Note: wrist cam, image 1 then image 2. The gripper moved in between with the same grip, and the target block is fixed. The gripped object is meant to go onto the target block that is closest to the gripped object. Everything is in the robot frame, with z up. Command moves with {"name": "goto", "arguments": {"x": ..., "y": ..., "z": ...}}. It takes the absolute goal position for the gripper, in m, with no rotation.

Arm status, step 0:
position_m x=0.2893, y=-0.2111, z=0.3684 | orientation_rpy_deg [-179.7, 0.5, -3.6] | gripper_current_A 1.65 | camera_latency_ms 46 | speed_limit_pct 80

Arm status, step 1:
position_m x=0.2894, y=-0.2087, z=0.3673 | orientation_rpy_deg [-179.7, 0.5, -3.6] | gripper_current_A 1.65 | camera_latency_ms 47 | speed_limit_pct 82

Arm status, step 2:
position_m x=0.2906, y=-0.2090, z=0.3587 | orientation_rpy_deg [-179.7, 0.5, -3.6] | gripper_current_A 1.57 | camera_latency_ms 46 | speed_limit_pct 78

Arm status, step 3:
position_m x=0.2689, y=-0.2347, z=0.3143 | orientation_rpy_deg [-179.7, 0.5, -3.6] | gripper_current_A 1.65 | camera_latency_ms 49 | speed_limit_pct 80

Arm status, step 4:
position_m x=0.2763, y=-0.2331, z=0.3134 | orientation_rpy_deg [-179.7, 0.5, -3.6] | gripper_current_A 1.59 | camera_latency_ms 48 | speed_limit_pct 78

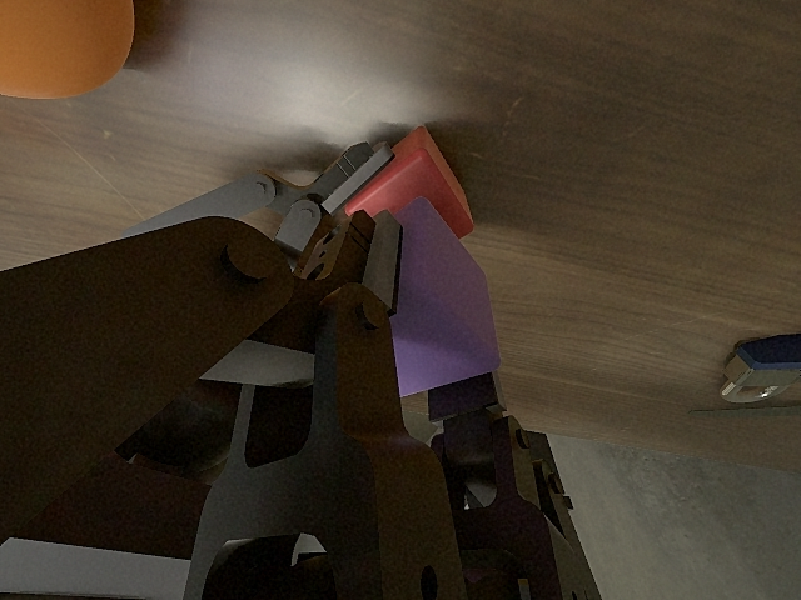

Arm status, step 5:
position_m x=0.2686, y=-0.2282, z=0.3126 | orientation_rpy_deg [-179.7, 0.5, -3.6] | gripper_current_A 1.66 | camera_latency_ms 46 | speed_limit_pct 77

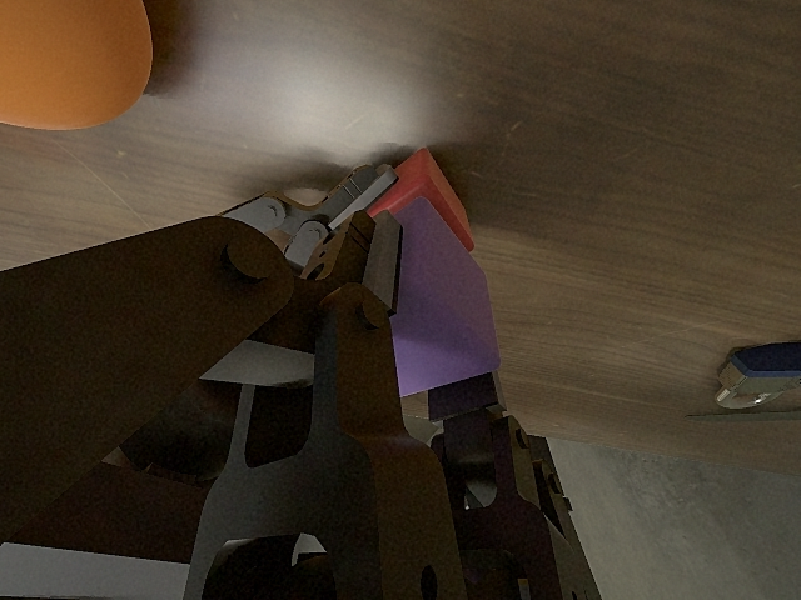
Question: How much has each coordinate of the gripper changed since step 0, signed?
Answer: x=-0.0207, y=-0.0171, z=-0.0558
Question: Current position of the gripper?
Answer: x=0.2686, y=-0.2282, z=0.3126
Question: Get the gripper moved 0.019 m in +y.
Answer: {"name": "goto", "arguments": {"x": 0.2686, "y": -0.2092, "z": 0.3126}}
